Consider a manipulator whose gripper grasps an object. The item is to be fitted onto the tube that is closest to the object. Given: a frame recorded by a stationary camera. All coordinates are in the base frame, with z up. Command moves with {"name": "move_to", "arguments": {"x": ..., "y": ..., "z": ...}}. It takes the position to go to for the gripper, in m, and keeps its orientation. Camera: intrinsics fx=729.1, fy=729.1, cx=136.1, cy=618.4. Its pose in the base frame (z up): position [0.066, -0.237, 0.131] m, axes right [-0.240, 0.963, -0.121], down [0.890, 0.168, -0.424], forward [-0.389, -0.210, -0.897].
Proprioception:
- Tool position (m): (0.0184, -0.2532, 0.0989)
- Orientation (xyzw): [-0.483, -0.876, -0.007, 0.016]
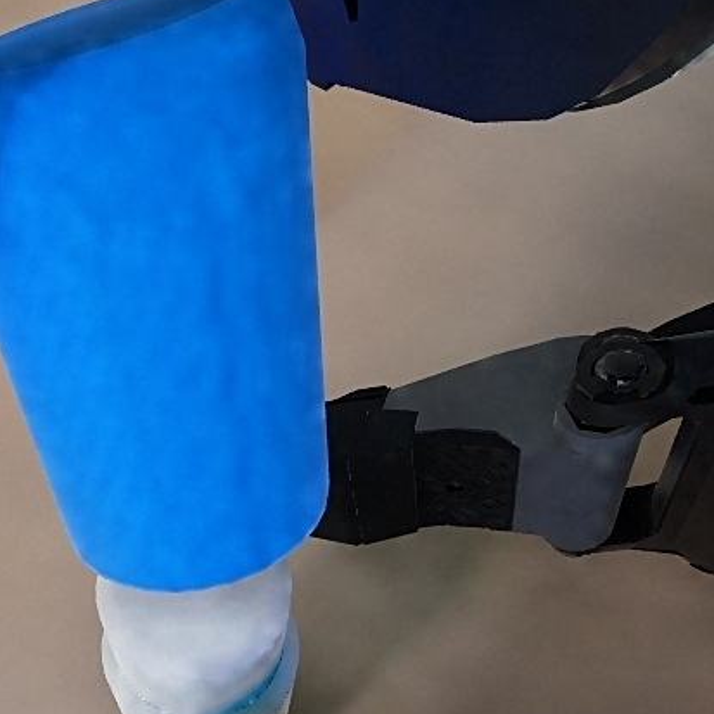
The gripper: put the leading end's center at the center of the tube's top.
{"name": "move_to", "arguments": {"x": 0.0200, "y": -0.2538, "z": 0.0854}}

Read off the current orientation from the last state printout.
[-0.483, -0.876, -0.007, 0.016]

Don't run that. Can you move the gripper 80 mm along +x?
{"name": "move_to", "arguments": {"x": 0.0984, "y": -0.2532, "z": 0.0989}}
